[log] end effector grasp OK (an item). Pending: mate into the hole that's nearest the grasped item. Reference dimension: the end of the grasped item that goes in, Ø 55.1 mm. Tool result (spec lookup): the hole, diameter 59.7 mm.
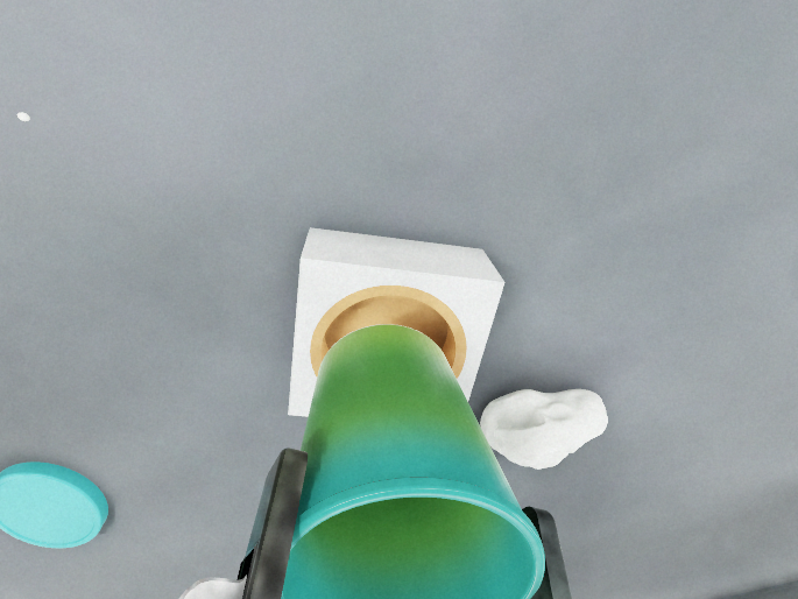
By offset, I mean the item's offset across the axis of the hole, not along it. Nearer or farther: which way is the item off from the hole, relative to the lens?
Nearer
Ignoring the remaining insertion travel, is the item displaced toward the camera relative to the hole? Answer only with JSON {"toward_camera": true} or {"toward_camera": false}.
{"toward_camera": true}
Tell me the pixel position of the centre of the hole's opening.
(388,354)
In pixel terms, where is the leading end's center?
(383,376)
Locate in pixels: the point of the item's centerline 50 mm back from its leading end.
(395,487)
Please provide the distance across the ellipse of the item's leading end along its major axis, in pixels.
128 px
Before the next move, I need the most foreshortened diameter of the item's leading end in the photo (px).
102 px
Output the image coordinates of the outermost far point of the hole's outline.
(392,406)
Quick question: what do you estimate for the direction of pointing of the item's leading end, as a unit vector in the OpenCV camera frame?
[-0.03, -0.43, 0.90]
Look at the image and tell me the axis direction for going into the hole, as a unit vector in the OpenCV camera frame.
[-0.01, -0.43, 0.90]
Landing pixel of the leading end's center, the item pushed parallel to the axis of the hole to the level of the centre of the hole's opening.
(381,348)
